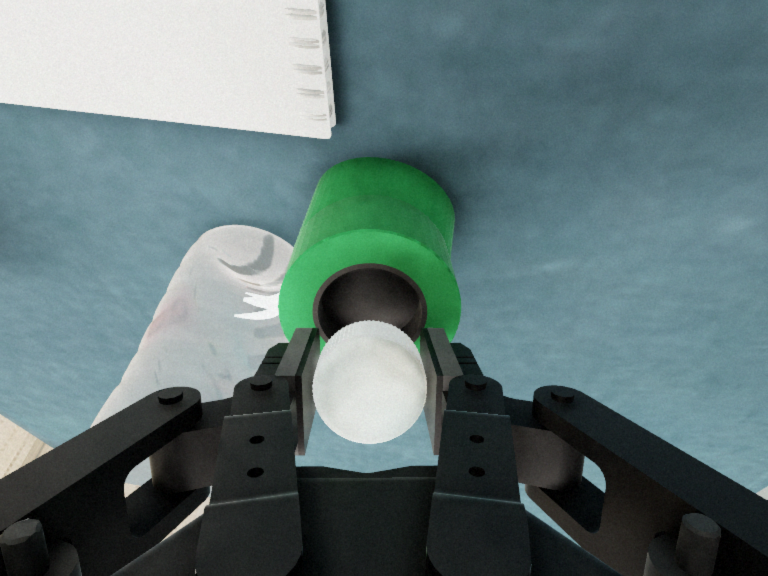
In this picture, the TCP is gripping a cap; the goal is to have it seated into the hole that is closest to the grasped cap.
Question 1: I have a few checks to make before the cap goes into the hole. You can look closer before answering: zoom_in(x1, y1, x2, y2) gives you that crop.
zoom_in(240, 220, 520, 500)
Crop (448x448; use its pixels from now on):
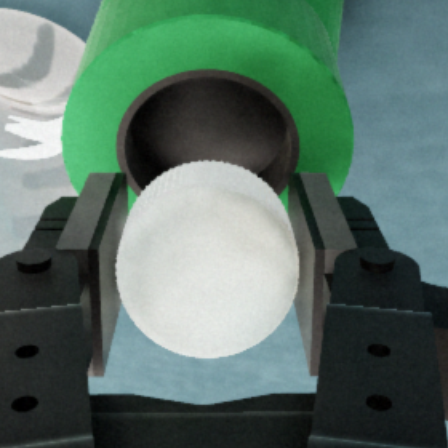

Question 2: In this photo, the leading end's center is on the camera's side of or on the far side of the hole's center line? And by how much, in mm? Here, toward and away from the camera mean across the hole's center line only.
Far side, 9.4 mm

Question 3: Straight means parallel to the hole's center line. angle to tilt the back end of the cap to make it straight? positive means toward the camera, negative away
-21°

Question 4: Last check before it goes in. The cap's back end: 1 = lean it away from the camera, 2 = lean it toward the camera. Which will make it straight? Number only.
1

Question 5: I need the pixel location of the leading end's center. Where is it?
[208, 242]

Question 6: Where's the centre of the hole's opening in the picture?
[207, 150]

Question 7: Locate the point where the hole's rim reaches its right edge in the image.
[290, 152]

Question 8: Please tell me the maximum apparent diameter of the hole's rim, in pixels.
166 px

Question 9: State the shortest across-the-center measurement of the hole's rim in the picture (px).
139 px

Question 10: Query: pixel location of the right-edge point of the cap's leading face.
[292, 243]

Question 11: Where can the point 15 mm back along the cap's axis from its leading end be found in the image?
[208, 268]

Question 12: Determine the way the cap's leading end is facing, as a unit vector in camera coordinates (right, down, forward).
[-0.02, -0.15, 0.99]

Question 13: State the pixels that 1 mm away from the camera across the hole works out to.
4.0

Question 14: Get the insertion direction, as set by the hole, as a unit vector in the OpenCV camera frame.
[-0.01, -0.50, 0.87]

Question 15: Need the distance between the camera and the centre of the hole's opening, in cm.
16.9 cm

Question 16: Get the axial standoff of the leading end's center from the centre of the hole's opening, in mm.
18.2 mm

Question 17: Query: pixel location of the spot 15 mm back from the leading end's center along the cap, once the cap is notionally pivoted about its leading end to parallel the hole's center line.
[207, 295]

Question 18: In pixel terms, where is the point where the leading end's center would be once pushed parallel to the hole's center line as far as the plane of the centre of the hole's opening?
[209, 187]

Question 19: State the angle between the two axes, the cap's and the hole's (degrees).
21°
